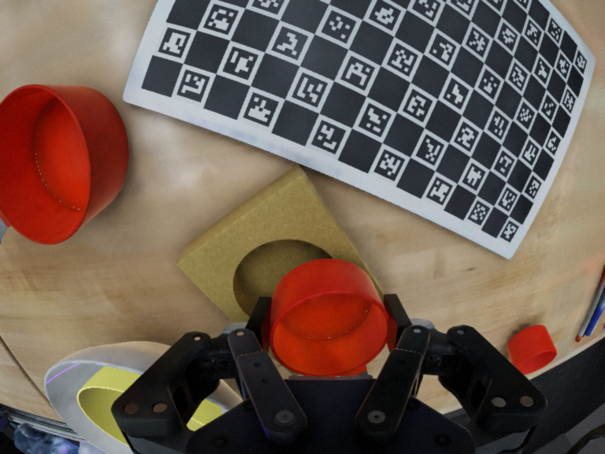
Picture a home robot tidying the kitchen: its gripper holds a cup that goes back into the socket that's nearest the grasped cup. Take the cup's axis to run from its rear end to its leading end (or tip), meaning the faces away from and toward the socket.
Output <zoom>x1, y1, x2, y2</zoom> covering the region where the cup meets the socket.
<zoom>160, 110, 470, 420</zoom>
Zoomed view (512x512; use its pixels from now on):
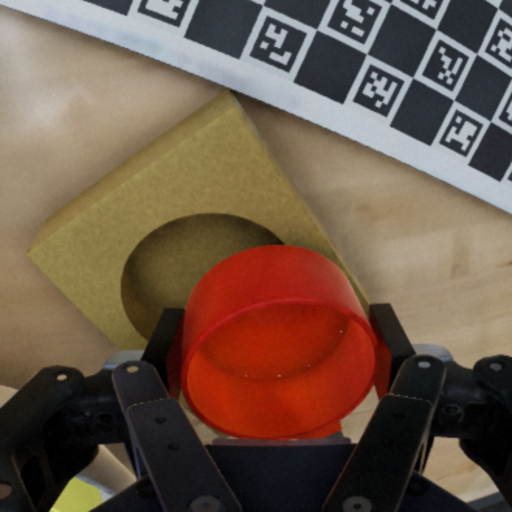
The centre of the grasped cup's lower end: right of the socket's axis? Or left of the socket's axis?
Right
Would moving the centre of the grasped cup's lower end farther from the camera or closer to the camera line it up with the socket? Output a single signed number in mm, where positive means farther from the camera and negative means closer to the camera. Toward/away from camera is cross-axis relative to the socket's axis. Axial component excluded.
-11.3
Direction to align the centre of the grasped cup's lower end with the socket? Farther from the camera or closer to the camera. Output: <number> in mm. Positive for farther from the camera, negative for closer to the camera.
-11.3
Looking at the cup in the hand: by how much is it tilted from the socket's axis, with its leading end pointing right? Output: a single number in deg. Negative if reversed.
0.3
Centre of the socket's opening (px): [210, 294]
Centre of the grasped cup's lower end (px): [270, 315]
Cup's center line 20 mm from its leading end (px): [277, 352]
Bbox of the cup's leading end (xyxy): [186, 243, 350, 374]
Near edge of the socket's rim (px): [196, 213]
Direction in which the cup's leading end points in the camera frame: [-0.07, -0.40, 0.91]
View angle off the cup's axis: 38.6°
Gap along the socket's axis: 2.0 mm
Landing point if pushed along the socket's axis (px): [269, 312]
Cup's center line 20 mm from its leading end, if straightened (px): [277, 352]
